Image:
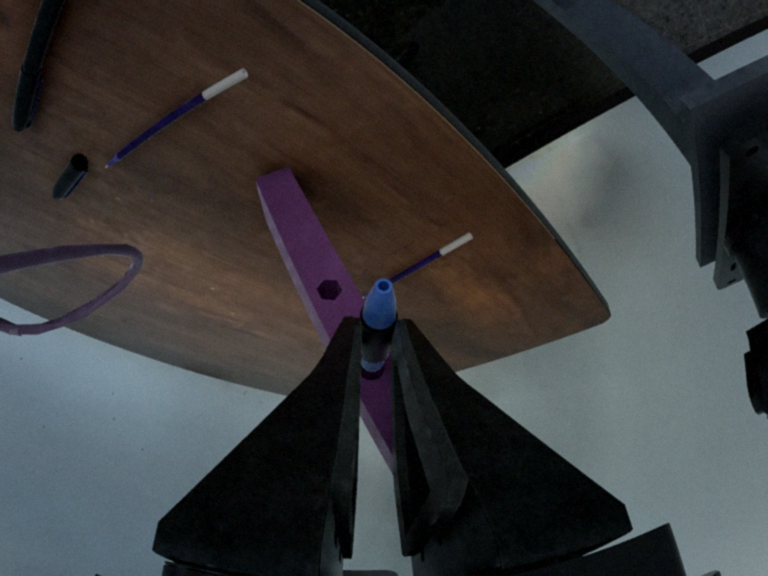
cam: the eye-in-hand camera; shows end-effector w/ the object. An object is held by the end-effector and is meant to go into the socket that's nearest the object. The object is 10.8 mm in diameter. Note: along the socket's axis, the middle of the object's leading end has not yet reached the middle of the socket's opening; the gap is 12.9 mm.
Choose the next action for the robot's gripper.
Move the object 2.0 mm away from the viewer. Then push it straight in.
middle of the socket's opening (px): (370, 366)
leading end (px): (372, 361)
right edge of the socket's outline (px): (385, 368)
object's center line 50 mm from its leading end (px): (382, 294)
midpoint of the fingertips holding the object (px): (376, 331)
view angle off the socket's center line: 18°
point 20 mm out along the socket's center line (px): (372, 349)
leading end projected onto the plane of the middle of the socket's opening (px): (370, 371)
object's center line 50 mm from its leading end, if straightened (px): (380, 295)
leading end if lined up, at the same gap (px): (372, 355)
